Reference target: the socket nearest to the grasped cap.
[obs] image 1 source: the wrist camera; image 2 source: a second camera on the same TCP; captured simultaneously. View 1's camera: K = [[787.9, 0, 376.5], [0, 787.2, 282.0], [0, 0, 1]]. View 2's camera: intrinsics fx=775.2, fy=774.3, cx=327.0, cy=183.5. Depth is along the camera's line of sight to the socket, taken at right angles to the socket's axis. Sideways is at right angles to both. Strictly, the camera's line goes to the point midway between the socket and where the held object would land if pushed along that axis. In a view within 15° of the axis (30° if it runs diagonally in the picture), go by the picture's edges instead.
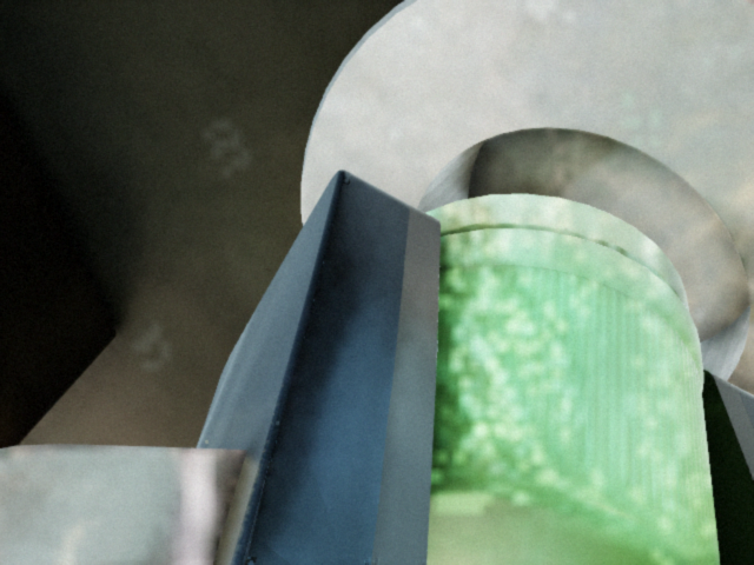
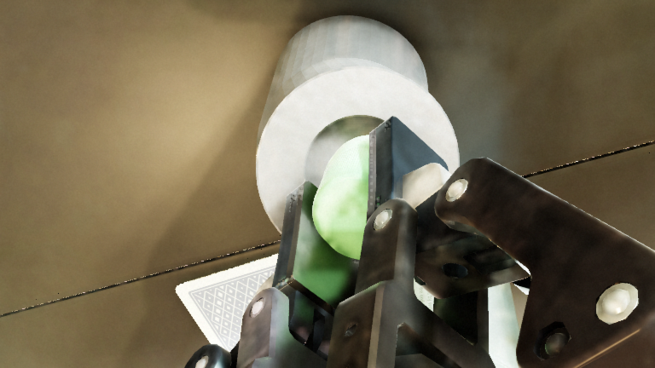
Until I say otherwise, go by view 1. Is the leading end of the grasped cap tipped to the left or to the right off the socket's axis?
Left

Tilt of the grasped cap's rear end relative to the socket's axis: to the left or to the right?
Right

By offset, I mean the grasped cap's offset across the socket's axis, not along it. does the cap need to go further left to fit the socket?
no

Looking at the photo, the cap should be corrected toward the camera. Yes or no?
No

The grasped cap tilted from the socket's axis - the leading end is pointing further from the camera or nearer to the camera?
Nearer

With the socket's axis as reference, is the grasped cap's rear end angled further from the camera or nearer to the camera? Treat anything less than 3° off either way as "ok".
Further

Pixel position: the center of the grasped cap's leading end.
(519, 315)

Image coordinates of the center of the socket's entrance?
(561, 293)

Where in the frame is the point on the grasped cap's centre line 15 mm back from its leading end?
(504, 481)

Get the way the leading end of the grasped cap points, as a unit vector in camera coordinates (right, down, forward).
[0.19, -0.70, 0.69]

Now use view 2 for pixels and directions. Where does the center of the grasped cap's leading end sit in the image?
(374, 177)

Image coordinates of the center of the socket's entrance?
(359, 169)

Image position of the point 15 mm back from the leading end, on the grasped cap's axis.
(366, 204)

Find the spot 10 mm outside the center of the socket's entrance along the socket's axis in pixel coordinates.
(363, 177)

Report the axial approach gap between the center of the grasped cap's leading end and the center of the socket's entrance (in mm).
9 mm

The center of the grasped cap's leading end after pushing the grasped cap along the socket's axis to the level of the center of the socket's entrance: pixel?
(370, 169)

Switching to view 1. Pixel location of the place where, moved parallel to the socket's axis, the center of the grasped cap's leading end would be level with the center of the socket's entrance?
(558, 262)
